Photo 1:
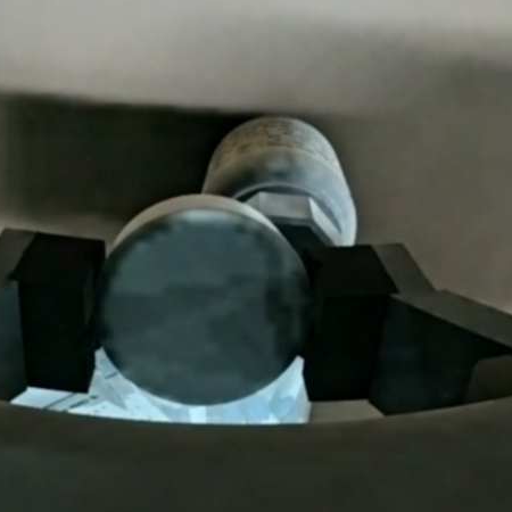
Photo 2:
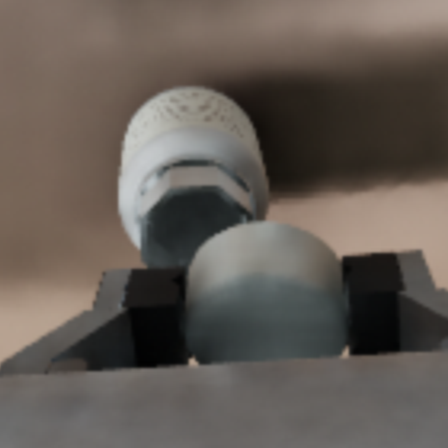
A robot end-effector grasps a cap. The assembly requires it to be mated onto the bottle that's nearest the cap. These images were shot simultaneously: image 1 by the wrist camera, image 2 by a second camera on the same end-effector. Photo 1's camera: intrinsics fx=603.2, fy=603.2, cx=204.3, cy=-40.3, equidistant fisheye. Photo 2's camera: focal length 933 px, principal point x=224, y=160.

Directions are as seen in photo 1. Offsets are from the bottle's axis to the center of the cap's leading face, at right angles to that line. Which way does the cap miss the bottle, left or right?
left

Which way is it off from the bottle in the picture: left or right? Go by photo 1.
Left

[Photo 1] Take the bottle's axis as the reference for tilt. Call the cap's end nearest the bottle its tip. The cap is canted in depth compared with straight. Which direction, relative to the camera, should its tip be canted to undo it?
Toward the camera

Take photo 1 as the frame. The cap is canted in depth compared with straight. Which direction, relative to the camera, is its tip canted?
Away from the camera

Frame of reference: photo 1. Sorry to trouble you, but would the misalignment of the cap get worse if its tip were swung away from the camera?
Yes

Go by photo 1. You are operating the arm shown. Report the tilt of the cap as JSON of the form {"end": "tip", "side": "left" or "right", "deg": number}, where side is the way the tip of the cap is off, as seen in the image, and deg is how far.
{"end": "tip", "side": "left", "deg": 7}

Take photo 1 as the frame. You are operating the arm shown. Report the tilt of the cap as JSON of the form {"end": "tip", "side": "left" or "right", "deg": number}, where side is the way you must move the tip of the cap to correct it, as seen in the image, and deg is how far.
{"end": "tip", "side": "right", "deg": 7}

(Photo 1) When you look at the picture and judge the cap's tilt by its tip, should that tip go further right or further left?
The tip should go further right.

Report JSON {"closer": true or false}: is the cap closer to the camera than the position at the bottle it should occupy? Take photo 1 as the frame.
{"closer": true}

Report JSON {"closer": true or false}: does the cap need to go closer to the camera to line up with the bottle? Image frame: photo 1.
{"closer": false}
